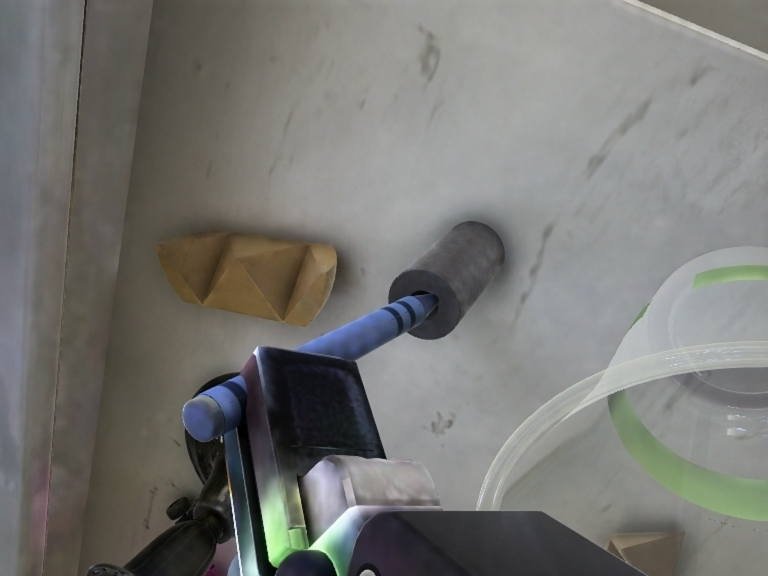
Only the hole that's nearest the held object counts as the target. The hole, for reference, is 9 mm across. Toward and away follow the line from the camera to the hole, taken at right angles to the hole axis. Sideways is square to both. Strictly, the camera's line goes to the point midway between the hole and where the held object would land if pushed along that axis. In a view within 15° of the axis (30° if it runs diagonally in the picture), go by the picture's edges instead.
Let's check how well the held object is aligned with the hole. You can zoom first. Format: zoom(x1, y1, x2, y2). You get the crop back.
zoom(350, 240, 470, 360)
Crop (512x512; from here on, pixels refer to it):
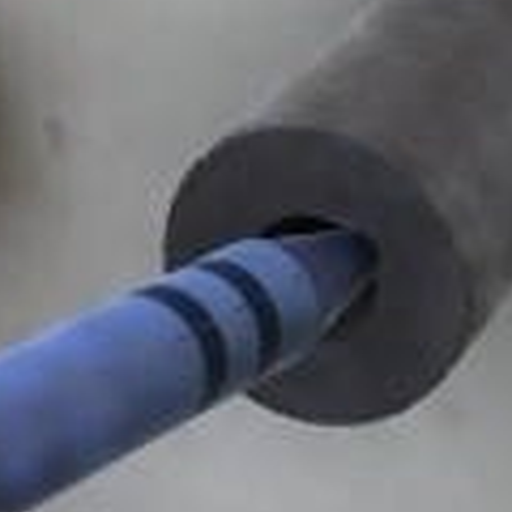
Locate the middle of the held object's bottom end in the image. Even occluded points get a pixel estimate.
(357, 254)
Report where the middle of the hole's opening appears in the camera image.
(311, 279)
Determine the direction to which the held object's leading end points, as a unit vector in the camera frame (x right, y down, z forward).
[0.53, -0.22, 0.82]
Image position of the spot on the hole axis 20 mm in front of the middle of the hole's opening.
(186, 412)
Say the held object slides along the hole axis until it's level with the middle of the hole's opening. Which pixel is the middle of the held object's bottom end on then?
(370, 241)
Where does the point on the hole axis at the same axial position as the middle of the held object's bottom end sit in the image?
(298, 293)
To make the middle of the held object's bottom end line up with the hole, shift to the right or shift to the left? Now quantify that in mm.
left, 1.1 mm
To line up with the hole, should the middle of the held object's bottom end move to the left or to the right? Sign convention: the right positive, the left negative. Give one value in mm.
-1.1
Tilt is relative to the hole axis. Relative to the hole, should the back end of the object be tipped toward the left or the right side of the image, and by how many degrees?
Toward the right side, 10 degrees
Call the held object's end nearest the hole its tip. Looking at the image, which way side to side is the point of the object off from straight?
Right
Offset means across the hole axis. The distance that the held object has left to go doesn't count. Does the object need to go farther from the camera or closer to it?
Farther from the camera, by 5.2 mm.
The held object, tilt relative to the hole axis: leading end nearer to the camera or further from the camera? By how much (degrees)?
further, 1°
